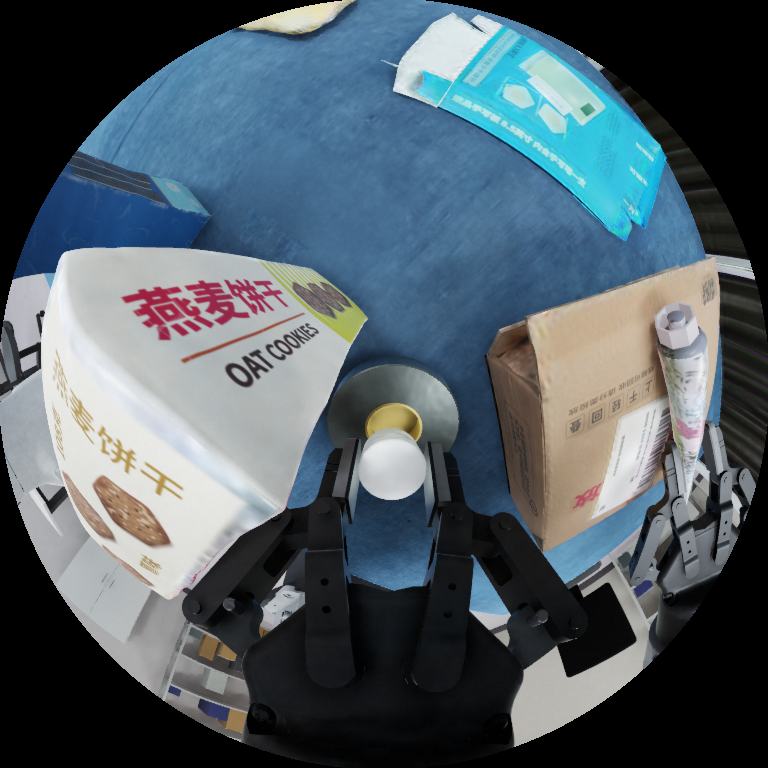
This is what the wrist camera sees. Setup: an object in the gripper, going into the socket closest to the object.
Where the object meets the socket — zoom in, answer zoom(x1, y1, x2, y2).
zoom(320, 360, 460, 500)
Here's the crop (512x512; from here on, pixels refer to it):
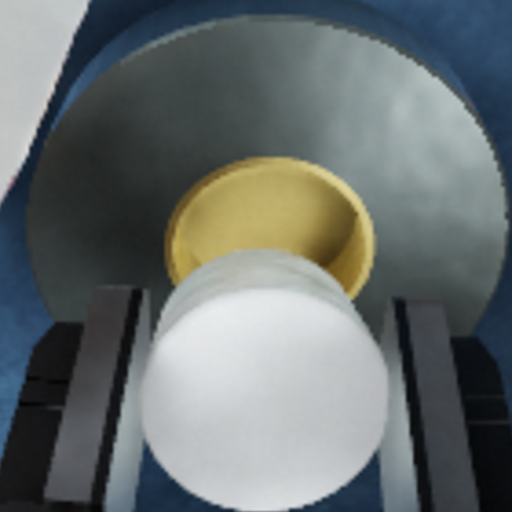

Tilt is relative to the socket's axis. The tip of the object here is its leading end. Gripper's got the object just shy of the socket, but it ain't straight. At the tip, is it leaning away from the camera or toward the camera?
Away

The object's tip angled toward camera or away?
away

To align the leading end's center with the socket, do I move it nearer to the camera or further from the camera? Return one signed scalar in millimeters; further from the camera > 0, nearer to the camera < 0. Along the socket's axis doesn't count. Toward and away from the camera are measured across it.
0.2

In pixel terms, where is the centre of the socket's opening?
(269, 251)

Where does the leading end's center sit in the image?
(258, 342)

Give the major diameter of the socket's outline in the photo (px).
193

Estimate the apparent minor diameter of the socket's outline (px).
163

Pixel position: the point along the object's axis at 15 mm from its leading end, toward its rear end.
(263, 382)

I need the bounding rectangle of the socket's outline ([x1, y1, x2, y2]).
[174, 165, 365, 328]

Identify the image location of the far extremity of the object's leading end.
(262, 431)

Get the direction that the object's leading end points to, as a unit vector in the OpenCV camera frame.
[-0.02, -0.13, 0.99]

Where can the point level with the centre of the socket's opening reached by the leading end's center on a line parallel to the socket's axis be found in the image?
(255, 251)

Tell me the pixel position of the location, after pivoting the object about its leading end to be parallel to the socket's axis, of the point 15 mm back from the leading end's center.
(259, 405)

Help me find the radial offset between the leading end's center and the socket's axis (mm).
2.5
